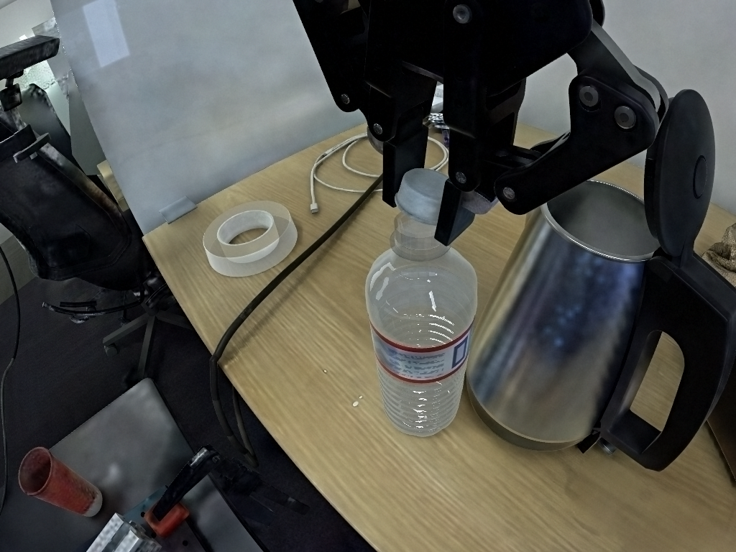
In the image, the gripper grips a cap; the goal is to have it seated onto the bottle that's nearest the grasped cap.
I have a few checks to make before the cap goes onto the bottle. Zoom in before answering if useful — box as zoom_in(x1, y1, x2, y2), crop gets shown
zoom_in(370, 140, 480, 250)
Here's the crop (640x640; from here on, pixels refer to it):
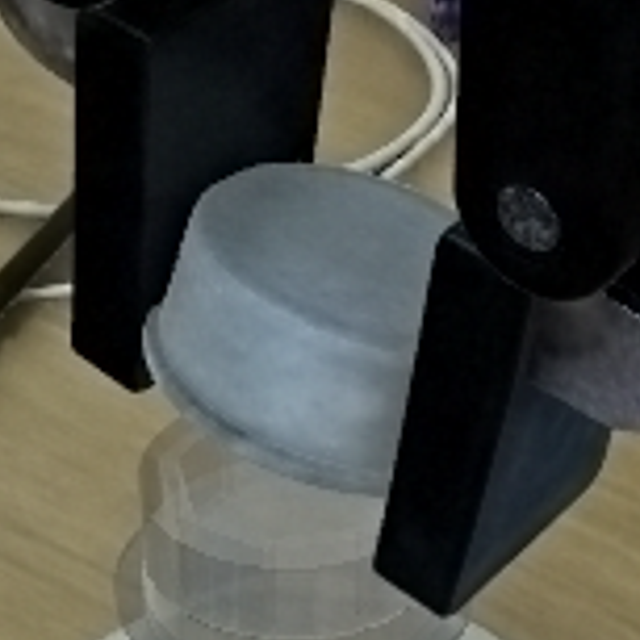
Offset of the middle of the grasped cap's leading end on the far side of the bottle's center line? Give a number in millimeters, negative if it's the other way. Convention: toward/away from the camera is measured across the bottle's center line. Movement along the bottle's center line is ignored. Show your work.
Lower end at (324, 379), bottle at (291, 469)
Gap along the axis ≈ 10.3 mm
Pushed straight on, it lands at (325, 486)
Its miss has a component of 17.6 px towards the camera
Scale that way ≈ 7.27 px/mm
Offset = 17.6 / 7.27 = 2.4 mm
Answer: -2.4
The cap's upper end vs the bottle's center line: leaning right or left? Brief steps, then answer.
Lower end at (324, 379)
10 mm back along its center line: (360, 273)
If it were straight, that would be at (321, 268)
The difference has a component of 38.4 px right
At about 13.37 px/mm, that's 38.4 / 13.37 = 2.9 mm
Its upper end leans asin(2.9 / 10) = 17° that way, so its lower end points left
Answer: Right
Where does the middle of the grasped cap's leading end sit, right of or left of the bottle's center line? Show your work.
Lower end at (324, 379), bottle at (291, 469)
Gap along the axis ≈ 10.3 mm
Pushed straight on, it lands at (325, 486)
Its miss has a component of 33.8 px right
Scale that way ≈ 12.39 px/mm
Offset = 33.8 / 12.39 = 2.7 mm
Answer: Right
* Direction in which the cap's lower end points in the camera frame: [-0.18, 0.68, 0.71]
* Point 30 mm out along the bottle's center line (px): (280, 139)
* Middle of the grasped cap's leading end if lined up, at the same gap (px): (288, 363)
